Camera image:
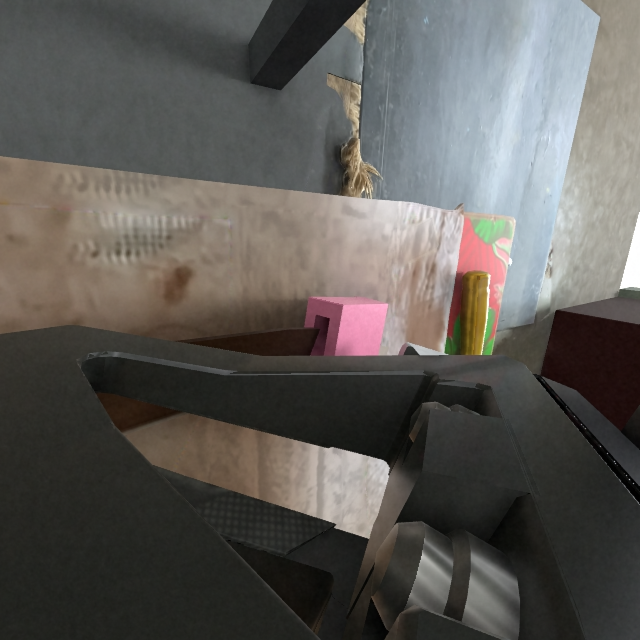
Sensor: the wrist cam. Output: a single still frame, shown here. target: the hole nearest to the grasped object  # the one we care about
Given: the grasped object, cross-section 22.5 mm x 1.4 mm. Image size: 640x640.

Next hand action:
Twist the grasped object 13° counterclockwise, as seen from its tail end. Then slide it straight in.
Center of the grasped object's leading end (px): [310, 349]
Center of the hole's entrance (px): [317, 350]
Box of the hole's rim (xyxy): [305, 314, 329, 386]
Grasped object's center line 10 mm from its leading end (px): [295, 353]
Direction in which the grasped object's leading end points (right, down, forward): [0.55, -0.06, 0.83]
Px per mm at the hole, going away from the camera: 2.0
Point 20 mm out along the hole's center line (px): [283, 358]
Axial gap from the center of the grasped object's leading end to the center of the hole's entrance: 2.1 mm
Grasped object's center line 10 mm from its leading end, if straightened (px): [294, 353]
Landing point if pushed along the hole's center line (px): [313, 349]
